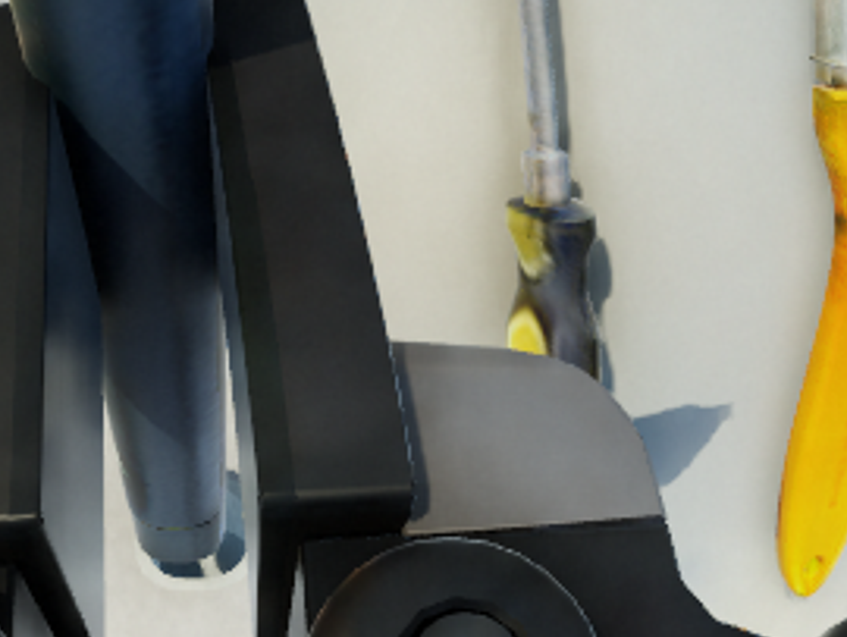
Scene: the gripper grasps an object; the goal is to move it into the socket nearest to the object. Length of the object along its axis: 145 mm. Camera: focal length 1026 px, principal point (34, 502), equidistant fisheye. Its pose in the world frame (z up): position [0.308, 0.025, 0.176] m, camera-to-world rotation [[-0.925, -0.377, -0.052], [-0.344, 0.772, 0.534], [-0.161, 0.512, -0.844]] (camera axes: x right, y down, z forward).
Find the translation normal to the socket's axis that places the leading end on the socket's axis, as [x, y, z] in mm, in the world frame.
[-1.4, -1.1, -0.4]
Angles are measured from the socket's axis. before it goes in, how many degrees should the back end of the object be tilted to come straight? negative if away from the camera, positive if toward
-3.3°
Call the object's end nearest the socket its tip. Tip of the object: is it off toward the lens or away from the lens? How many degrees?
Away from the lens, 3.3°
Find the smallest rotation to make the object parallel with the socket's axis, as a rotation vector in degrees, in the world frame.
[1, 3, 3]
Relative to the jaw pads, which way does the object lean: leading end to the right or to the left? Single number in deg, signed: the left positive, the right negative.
0.1
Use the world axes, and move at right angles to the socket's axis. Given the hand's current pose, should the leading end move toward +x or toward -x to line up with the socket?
-x
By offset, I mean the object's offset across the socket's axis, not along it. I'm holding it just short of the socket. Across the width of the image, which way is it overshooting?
To the left.
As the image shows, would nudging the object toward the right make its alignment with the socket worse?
No
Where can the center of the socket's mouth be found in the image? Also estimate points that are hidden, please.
(197, 531)
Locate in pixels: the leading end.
(180, 524)
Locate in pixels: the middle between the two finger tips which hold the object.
(138, 112)
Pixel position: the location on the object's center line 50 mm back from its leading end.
(151, 270)
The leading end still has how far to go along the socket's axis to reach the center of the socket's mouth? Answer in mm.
3.3 mm
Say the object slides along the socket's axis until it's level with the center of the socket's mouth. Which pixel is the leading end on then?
(182, 535)
